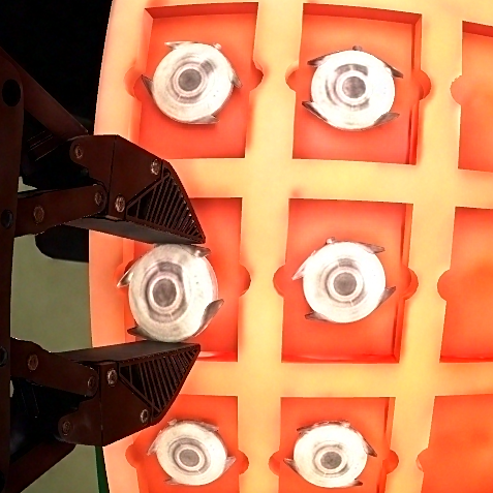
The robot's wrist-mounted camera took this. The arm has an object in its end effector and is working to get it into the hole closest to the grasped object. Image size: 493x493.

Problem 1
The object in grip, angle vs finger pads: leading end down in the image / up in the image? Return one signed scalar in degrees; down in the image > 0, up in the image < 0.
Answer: 0
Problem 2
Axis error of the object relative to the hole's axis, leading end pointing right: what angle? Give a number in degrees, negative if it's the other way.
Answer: 14
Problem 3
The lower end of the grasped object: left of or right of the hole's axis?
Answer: Right
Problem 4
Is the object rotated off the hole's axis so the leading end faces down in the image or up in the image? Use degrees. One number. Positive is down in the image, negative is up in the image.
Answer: 12
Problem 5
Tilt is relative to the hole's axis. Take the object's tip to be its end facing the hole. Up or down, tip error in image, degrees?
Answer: Down 12°
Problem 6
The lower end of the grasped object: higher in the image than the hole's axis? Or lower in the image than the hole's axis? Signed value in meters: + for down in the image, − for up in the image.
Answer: 0.001
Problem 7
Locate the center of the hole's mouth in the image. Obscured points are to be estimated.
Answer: (179, 281)
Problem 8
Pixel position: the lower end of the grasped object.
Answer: (176, 293)
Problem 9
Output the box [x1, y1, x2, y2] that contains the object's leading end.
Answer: [137, 245, 219, 341]
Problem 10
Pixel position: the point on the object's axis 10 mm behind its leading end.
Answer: (164, 292)
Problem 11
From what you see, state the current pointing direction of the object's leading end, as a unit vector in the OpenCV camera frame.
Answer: [0.17, 0.03, 0.99]
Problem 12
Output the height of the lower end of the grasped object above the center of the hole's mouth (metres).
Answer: 0.028 m
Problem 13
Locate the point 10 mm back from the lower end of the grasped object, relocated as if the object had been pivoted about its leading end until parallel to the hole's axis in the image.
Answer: (170, 297)
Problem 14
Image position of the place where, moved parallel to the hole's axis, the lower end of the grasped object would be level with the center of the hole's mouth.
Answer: (191, 282)
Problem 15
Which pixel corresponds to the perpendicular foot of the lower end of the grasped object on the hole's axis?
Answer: (163, 292)
